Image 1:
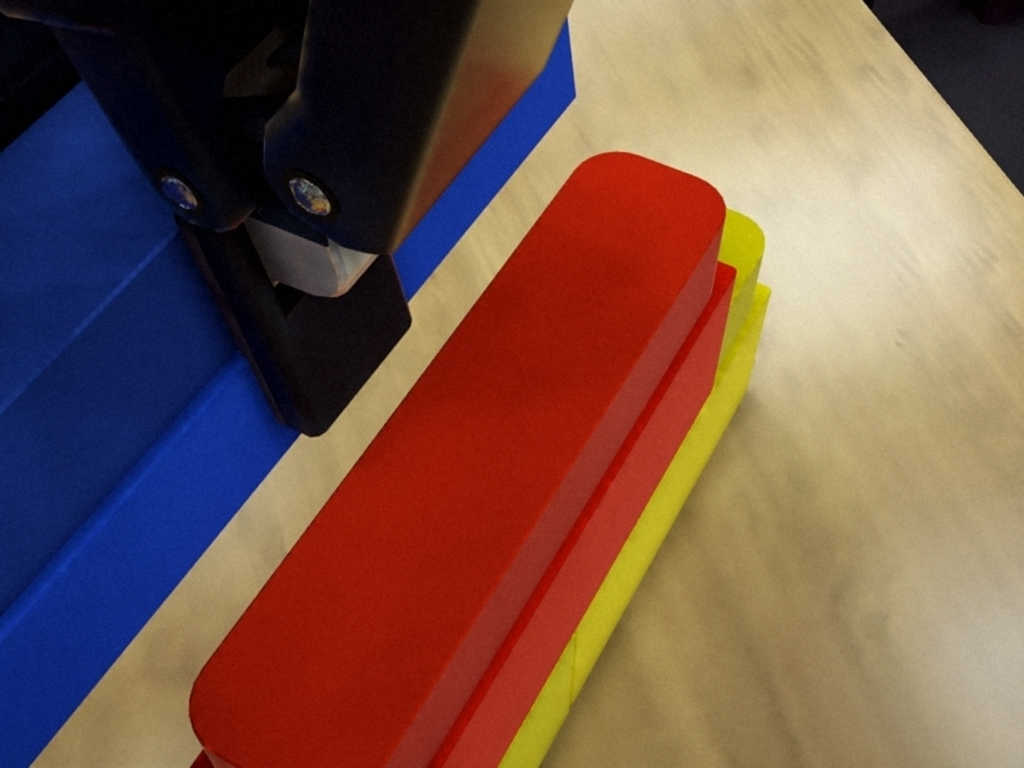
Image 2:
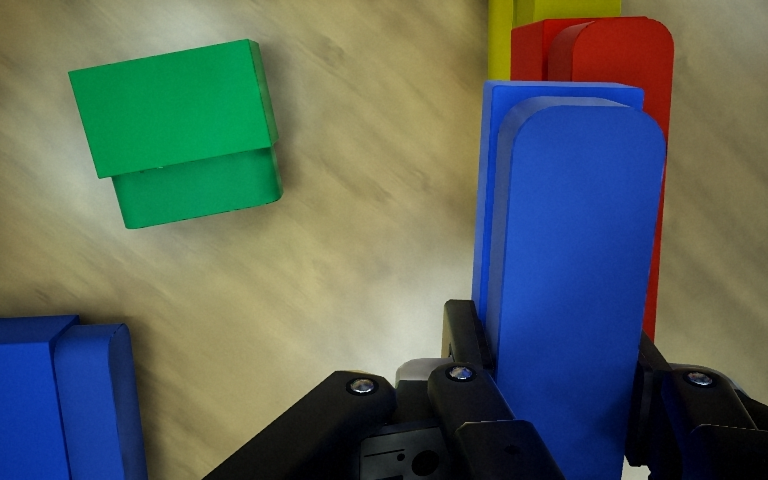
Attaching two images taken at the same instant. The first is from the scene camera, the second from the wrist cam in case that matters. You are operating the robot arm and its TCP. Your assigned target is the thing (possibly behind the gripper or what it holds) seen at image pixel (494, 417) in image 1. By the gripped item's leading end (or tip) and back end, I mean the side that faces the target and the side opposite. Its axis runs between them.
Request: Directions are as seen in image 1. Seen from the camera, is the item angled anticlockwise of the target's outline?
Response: No
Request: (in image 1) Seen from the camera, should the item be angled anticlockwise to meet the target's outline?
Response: Yes
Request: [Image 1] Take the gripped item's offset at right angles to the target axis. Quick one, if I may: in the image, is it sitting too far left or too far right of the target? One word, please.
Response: left
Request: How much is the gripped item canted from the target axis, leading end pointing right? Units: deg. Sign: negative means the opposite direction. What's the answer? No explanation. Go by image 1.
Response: 6.6
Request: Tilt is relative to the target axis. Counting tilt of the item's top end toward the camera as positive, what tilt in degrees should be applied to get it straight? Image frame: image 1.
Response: 1.9°
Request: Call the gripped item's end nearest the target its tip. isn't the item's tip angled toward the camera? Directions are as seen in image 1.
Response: yes
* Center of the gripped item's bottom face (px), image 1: [250, 347]
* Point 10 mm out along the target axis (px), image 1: [493, 377]
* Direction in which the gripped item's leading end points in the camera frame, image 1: [0.13, 0.60, 0.79]
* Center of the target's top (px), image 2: [613, 247]
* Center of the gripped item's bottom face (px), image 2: [529, 331]
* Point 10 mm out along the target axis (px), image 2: [628, 256]
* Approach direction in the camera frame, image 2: [-0.06, -0.24, 0.97]
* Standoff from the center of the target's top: 18.1 mm
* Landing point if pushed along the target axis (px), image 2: [512, 308]
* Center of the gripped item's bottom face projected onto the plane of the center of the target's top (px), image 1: [271, 422]
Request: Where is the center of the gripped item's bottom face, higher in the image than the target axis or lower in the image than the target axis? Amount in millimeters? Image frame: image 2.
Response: 17.7 mm lower
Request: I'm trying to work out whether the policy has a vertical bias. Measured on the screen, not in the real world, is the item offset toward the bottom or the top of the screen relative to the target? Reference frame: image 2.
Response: Bottom
